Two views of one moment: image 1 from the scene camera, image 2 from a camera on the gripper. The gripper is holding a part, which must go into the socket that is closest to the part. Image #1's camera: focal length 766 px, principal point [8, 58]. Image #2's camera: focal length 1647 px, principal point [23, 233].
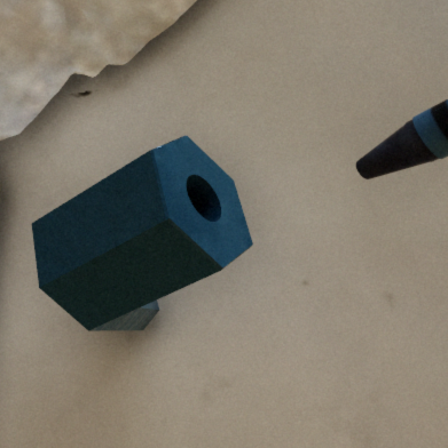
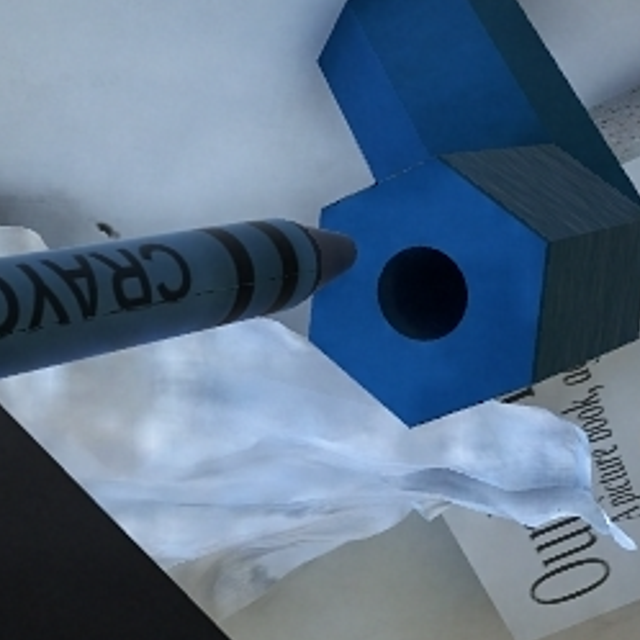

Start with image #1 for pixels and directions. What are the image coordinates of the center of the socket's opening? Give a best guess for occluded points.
[203, 197]
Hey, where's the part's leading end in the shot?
[360, 171]
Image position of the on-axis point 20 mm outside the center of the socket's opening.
[288, 152]
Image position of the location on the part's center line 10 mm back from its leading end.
[414, 144]
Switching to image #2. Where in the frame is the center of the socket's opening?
[421, 293]
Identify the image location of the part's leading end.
[341, 252]
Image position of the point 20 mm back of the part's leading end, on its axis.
[229, 273]
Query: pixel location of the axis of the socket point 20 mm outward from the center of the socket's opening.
[339, 315]
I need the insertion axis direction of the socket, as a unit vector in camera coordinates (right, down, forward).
[0.59, -0.08, 0.80]
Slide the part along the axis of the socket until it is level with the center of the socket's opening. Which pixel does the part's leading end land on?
[464, 228]
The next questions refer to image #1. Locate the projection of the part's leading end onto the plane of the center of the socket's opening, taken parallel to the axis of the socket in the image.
[228, 235]
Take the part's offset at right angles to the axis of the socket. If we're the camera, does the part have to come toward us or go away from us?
toward us
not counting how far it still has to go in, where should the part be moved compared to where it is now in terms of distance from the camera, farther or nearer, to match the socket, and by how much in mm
nearer, 0.8 mm
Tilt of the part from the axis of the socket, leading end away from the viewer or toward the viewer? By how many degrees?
0.6 deg toward
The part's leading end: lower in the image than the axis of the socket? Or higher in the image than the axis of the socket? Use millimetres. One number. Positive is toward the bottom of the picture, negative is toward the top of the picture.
8.5
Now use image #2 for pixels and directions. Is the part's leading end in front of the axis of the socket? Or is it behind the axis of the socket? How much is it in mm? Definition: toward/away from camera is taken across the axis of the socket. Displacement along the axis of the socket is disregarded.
6.3 mm in front
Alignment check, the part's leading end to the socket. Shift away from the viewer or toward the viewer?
Away
